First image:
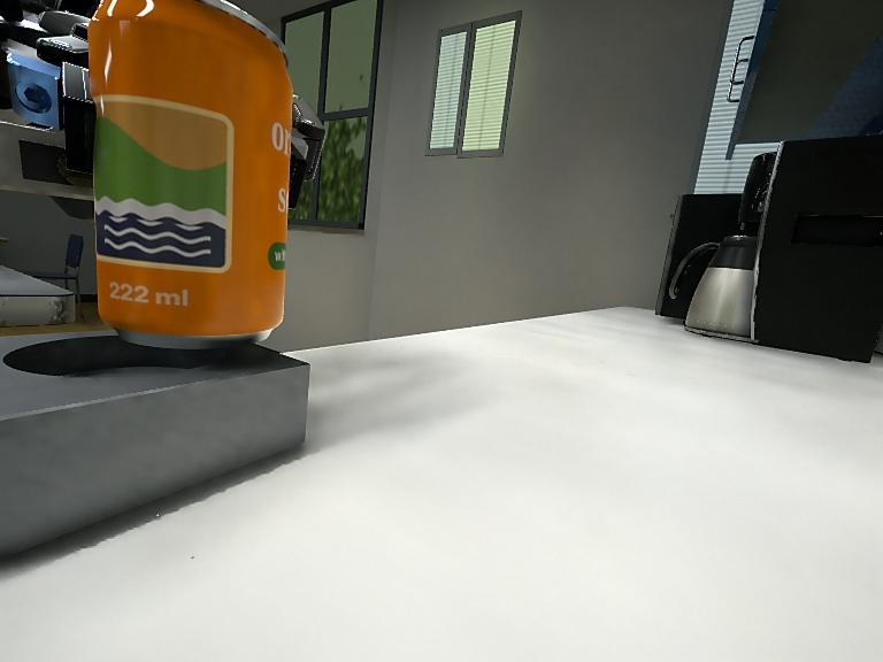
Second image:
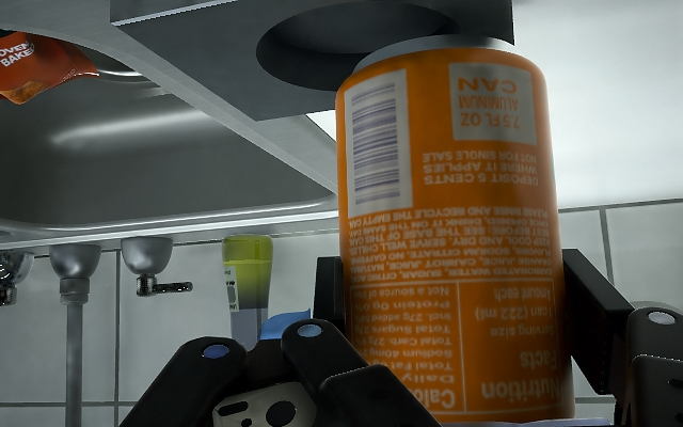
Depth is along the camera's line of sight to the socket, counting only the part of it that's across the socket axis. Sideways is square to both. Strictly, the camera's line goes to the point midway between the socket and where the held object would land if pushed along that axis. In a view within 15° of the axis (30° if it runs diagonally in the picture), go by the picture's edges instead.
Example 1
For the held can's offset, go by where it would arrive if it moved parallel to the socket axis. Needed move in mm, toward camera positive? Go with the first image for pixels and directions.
2 mm
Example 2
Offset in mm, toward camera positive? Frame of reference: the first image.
-2 mm
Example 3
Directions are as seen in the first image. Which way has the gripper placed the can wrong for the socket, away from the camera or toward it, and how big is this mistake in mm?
Away from the camera, 2 mm.
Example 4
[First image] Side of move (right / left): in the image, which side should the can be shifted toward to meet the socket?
Left
